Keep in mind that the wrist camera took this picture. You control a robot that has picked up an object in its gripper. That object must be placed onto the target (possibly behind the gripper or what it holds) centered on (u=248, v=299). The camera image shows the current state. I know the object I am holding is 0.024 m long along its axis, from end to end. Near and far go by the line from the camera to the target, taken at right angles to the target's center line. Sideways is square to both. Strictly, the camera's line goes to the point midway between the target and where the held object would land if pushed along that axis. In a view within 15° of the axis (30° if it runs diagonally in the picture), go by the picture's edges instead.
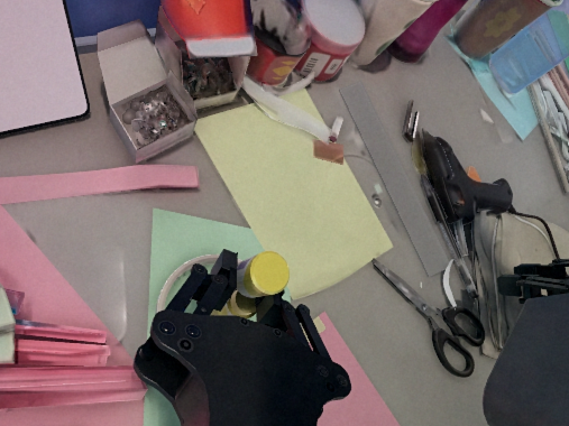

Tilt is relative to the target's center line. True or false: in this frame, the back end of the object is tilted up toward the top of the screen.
False
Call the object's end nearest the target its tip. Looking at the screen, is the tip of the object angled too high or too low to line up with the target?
Too high
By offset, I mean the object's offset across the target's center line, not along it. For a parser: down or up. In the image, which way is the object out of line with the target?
up
